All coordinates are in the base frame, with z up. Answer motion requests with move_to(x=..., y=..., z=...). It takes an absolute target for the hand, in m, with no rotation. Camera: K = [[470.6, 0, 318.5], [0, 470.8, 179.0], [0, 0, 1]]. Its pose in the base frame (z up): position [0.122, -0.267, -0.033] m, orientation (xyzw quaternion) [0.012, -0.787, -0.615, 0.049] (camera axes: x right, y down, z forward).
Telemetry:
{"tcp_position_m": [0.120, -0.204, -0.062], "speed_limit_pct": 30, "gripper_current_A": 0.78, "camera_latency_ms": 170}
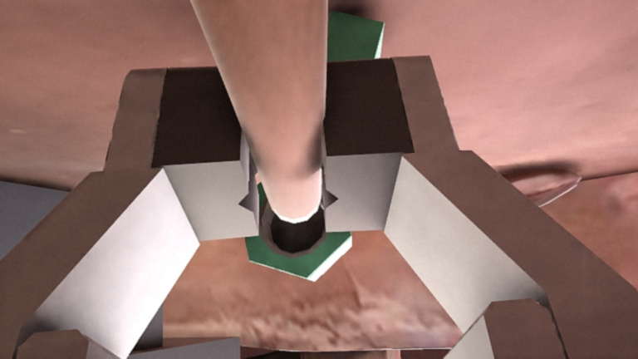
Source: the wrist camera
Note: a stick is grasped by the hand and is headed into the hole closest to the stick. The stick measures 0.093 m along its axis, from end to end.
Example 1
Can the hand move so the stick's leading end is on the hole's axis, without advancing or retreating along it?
move_to(x=0.123, y=-0.204, z=-0.060)
